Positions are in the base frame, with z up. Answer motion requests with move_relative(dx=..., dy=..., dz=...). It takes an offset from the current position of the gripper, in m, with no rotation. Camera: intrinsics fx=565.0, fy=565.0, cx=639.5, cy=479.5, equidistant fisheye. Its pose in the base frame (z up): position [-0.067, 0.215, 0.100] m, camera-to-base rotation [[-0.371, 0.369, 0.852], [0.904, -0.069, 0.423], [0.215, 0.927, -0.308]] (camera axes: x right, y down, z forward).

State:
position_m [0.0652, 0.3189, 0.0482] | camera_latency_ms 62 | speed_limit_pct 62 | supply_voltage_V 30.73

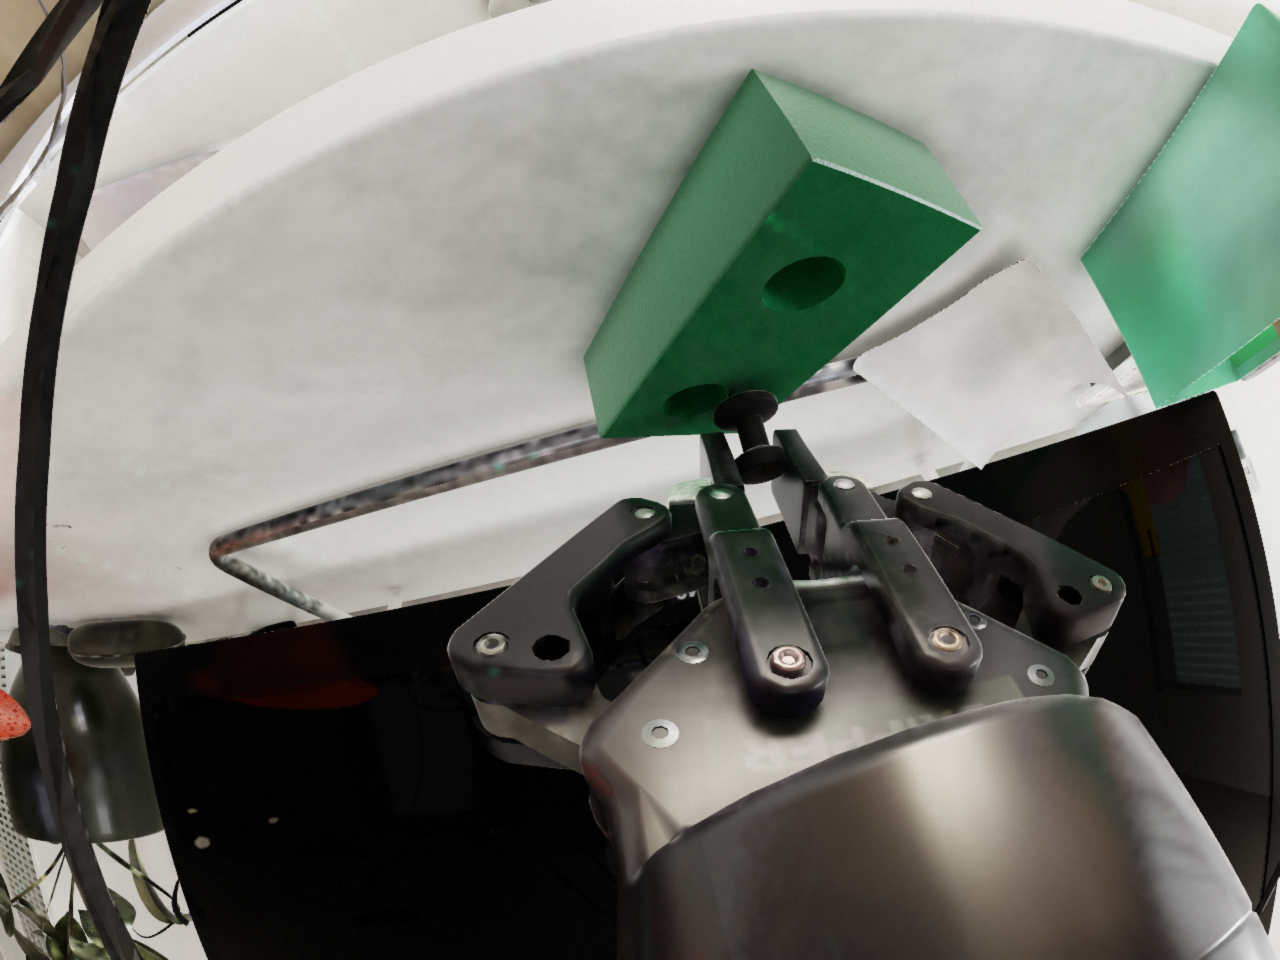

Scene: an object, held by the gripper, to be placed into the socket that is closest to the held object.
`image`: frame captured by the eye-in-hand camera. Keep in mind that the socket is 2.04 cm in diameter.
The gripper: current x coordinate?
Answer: 0.0652 m
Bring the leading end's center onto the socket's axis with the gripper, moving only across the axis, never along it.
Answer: move_relative(dx=0.0057, dy=-0.0125, dz=0.0000)
